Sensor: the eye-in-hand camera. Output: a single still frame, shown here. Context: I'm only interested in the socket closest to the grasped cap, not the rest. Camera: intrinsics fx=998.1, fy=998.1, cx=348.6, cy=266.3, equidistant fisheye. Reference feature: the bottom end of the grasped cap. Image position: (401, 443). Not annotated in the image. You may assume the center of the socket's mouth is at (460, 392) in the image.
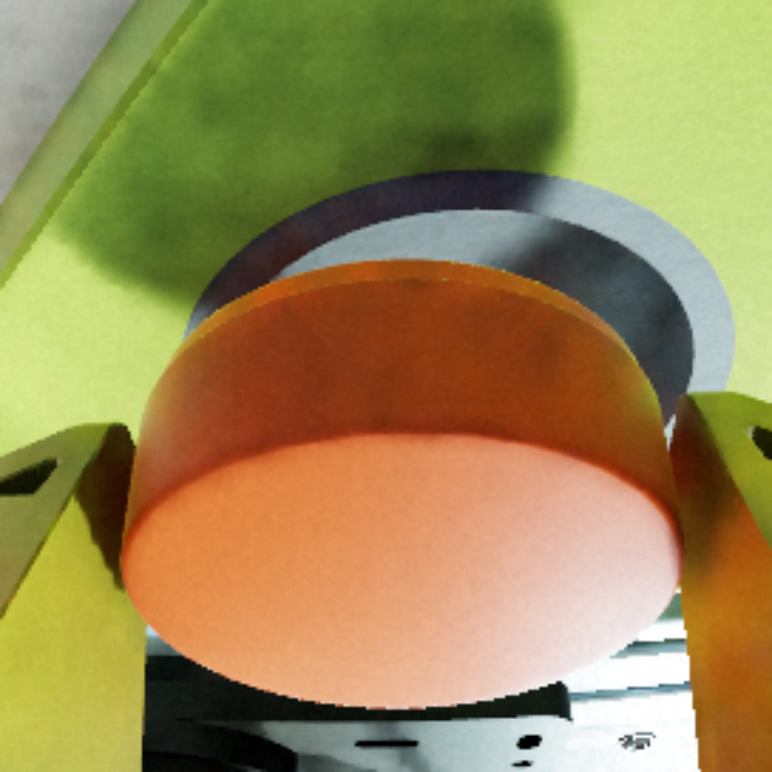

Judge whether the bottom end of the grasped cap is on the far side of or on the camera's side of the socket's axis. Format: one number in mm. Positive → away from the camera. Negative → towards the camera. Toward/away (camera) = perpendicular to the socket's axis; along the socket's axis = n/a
-4.4
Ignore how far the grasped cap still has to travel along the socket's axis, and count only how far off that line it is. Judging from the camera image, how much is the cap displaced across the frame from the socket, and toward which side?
6.5 mm toward the left
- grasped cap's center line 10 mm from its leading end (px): (402, 527)
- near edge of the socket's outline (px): (455, 210)
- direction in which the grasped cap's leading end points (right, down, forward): [0.02, -0.67, 0.74]
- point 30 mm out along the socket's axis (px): (479, 642)
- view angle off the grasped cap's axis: 52°
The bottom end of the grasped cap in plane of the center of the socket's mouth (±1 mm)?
no
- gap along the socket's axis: 9.7 mm
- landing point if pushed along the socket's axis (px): (399, 370)
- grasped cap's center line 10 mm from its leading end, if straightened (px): (403, 528)
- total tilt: 1°
